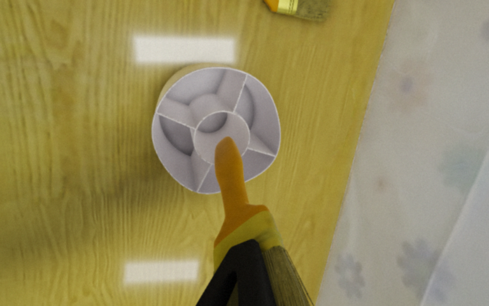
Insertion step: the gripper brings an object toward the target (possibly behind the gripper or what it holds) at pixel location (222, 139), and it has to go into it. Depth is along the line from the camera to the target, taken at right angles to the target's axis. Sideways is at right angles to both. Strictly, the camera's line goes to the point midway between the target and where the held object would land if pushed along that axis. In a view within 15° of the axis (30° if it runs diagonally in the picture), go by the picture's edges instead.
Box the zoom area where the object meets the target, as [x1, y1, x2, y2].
[160, 90, 260, 190]
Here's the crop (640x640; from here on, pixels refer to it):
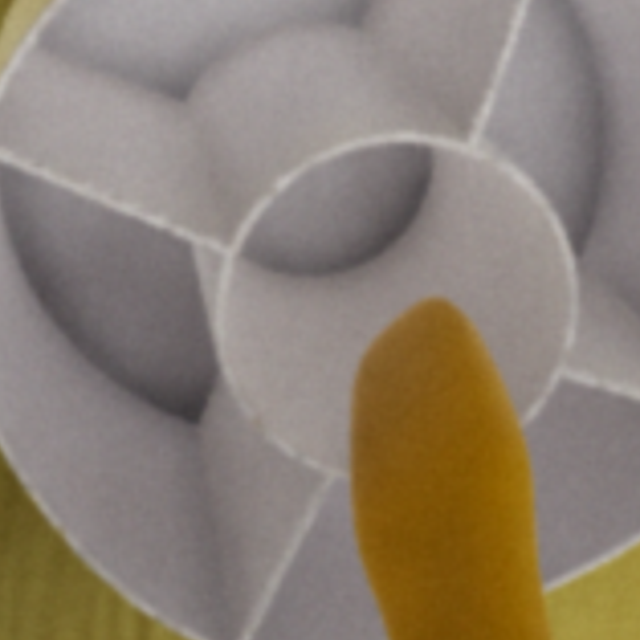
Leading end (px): (408, 329)
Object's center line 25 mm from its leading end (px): (424, 410)
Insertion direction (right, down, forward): [-0.24, -0.34, 0.91]
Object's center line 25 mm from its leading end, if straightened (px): (442, 389)
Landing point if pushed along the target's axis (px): (399, 313)
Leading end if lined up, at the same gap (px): (409, 330)

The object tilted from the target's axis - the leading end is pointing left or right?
Right

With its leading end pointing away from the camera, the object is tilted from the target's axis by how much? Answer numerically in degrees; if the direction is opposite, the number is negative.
-3.3

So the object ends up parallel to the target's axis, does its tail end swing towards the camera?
Yes

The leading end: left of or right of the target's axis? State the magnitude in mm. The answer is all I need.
Left, 0.1 mm

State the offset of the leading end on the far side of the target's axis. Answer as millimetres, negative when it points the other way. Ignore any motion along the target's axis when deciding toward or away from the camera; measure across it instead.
-0.3
